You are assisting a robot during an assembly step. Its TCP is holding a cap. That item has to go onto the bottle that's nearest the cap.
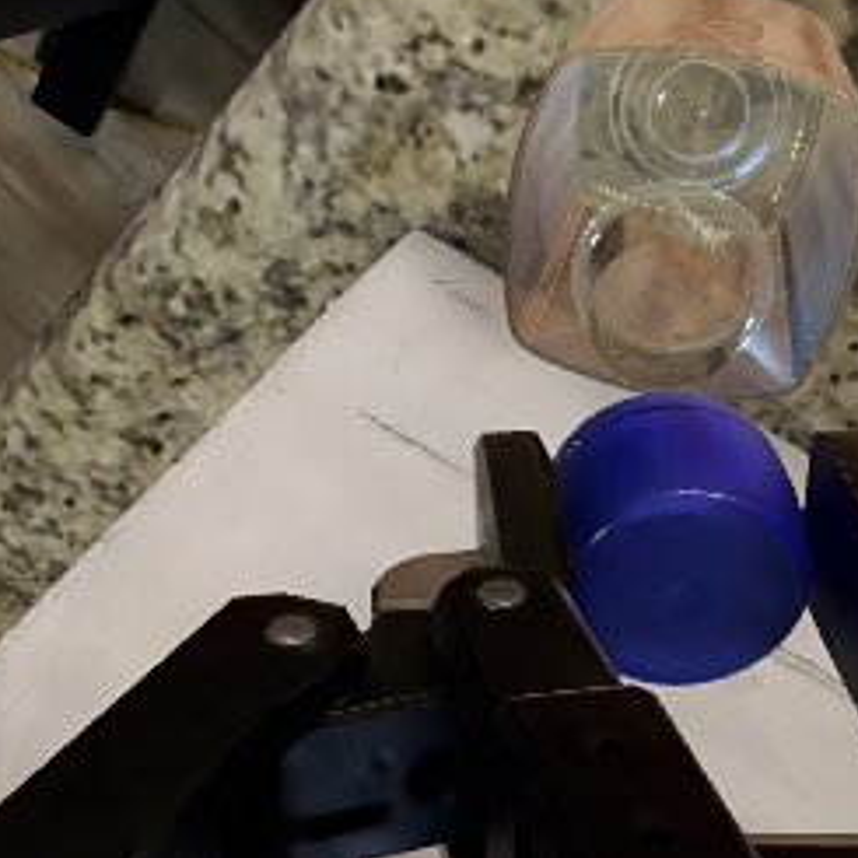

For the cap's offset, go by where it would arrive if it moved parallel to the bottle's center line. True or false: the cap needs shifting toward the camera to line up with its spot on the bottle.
True
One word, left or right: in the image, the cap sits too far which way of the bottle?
right
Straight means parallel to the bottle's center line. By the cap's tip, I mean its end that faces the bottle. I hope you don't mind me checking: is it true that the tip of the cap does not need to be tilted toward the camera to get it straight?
Yes
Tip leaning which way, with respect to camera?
Toward the camera.
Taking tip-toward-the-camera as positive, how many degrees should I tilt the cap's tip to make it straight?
-9 degrees
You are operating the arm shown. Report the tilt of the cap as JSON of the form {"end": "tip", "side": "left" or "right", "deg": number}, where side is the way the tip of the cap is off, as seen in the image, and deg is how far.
{"end": "tip", "side": "left", "deg": 12}
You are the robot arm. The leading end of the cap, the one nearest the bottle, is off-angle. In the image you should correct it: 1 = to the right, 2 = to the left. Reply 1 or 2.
1
